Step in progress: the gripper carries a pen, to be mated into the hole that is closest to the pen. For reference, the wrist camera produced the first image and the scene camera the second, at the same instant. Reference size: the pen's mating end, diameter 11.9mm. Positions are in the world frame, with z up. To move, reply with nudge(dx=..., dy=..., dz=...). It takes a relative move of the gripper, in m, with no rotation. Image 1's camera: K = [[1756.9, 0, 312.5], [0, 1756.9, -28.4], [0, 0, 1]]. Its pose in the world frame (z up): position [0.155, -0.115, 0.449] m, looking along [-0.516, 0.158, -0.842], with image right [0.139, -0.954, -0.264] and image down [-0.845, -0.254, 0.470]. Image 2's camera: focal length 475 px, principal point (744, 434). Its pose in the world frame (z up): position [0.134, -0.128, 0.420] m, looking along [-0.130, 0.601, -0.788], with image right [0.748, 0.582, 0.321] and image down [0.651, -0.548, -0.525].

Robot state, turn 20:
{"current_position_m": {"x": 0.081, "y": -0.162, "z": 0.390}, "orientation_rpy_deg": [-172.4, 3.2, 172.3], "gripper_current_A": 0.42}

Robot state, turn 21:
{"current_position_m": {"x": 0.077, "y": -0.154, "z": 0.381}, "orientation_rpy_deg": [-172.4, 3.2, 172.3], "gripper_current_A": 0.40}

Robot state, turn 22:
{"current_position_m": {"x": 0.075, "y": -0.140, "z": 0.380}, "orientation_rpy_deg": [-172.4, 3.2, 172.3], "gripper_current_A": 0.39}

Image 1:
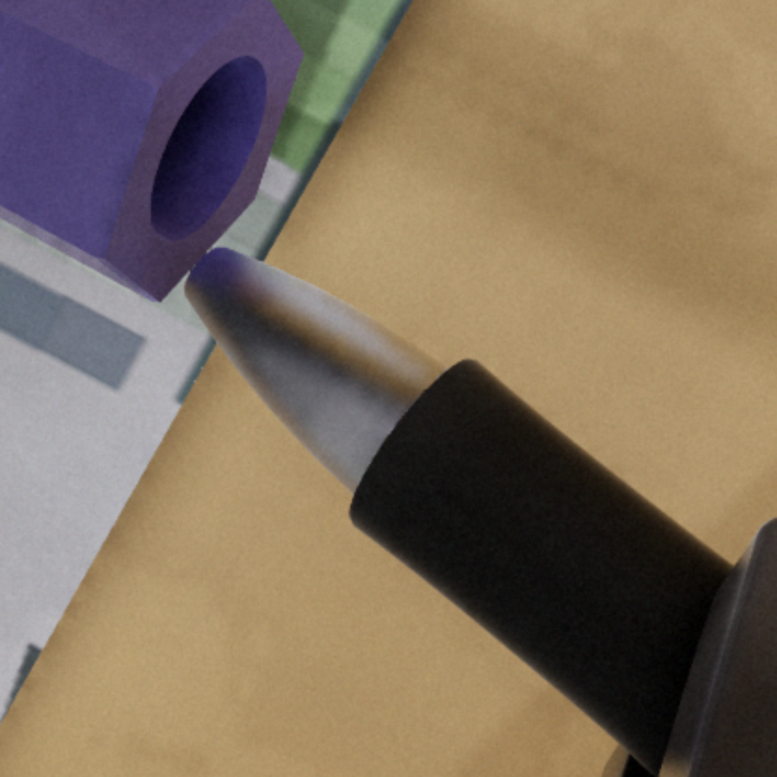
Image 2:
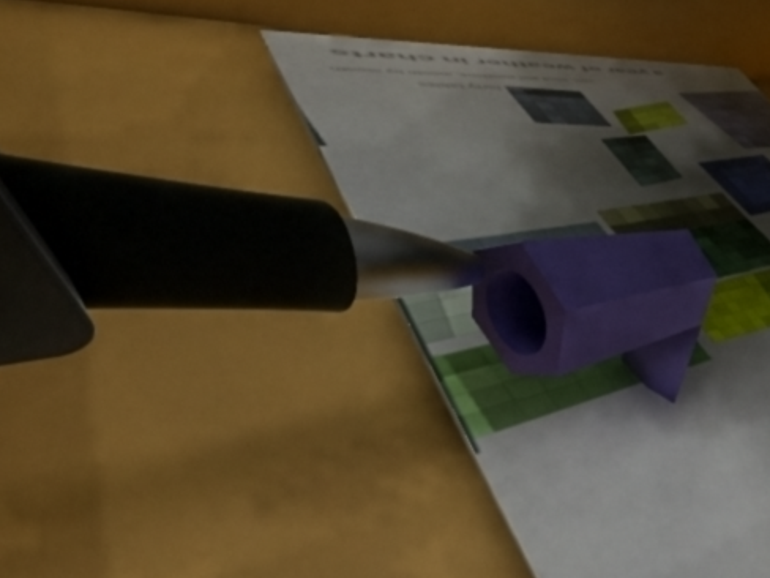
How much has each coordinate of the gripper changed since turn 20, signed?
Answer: {"x": -0.006, "y": 0.022, "z": -0.010}
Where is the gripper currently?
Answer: {"x": 0.075, "y": -0.140, "z": 0.380}
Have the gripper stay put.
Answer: nudge(dx=0.000, dy=0.000, dz=0.000)
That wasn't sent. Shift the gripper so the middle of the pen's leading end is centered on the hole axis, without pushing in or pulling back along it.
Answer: nudge(dx=0.005, dy=-0.001, dz=-0.005)
